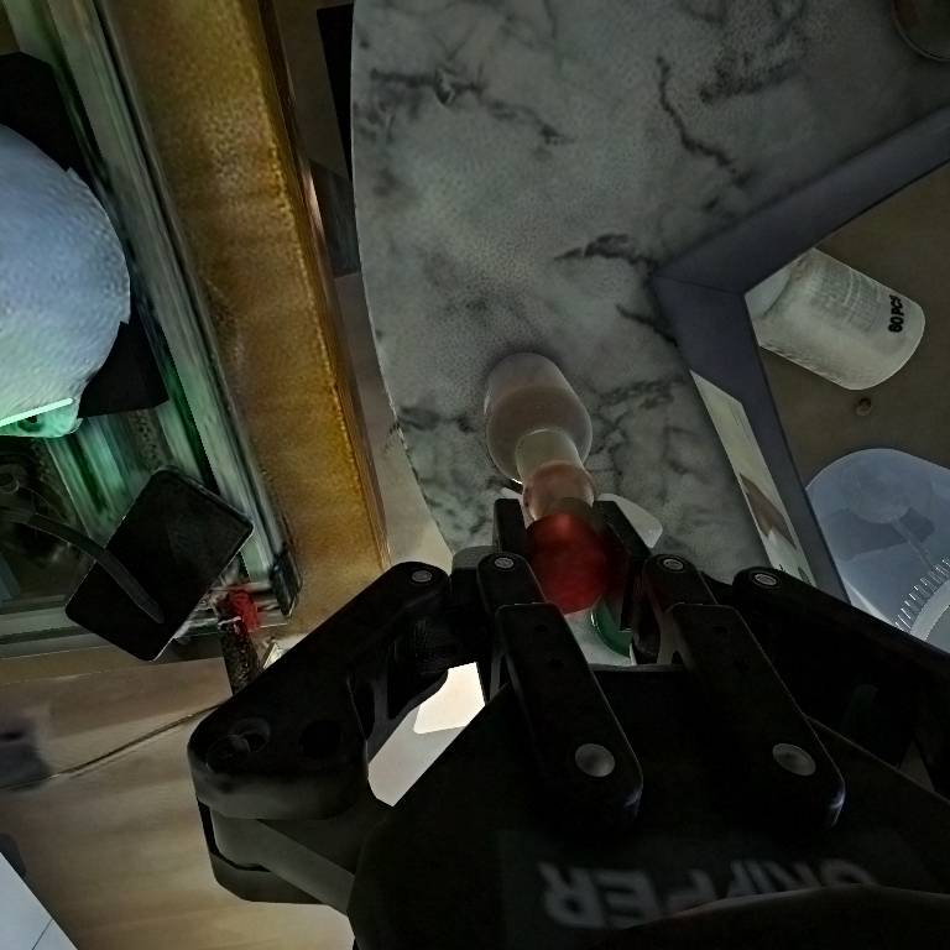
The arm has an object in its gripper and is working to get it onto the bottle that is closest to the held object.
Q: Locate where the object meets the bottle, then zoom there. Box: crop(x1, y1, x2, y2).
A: crop(490, 460, 630, 600)
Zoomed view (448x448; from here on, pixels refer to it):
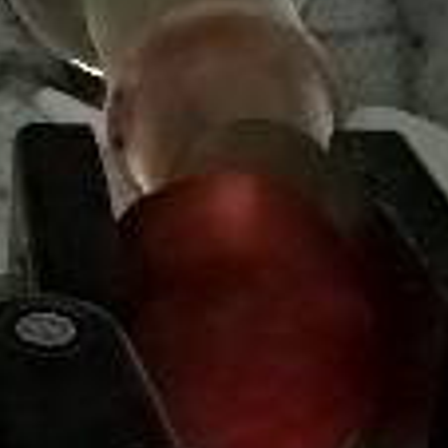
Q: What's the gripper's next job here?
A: Tilt the object's rear end 4 degrees closer to the camera, pivoting on its leading end. Move the object 6 mm right and 2 mm farther from the camera. Then guide it straight on.
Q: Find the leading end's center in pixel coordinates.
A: [215, 288]
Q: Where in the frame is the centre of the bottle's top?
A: [251, 200]
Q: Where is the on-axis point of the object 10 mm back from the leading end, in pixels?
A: [233, 353]
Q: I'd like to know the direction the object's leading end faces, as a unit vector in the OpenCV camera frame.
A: [-0.02, -0.44, 0.90]
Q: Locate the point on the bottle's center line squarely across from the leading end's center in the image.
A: [281, 293]
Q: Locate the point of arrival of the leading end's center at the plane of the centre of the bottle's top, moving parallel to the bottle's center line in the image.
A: [190, 196]
